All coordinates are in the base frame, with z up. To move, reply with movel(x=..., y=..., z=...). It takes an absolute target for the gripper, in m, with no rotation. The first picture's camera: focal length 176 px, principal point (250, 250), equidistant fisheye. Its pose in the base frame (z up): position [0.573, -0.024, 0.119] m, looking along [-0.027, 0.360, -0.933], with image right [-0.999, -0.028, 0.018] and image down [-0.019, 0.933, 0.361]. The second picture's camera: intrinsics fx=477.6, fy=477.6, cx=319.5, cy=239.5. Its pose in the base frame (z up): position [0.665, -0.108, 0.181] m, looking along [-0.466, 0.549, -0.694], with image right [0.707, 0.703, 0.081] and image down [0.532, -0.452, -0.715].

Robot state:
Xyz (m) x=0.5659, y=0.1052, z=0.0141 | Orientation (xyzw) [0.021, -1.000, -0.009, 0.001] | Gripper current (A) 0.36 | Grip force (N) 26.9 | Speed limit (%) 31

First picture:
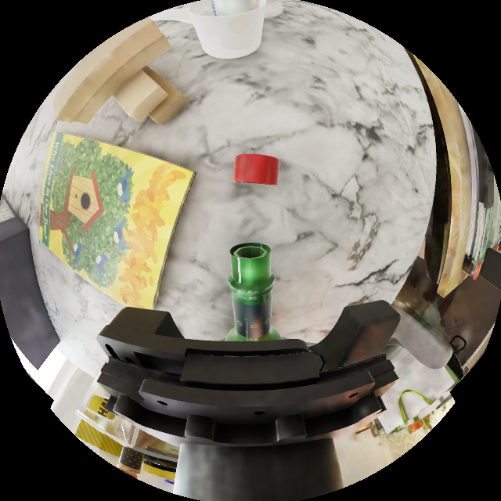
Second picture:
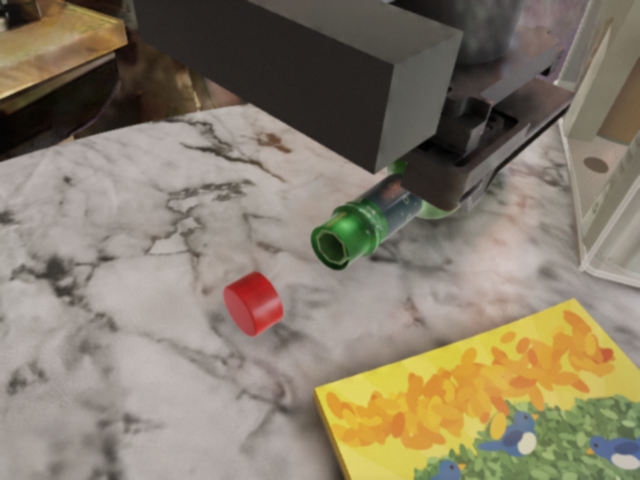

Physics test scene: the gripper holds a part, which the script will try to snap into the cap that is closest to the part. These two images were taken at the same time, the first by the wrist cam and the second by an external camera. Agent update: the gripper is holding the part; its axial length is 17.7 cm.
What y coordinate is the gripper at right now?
0.1052 m
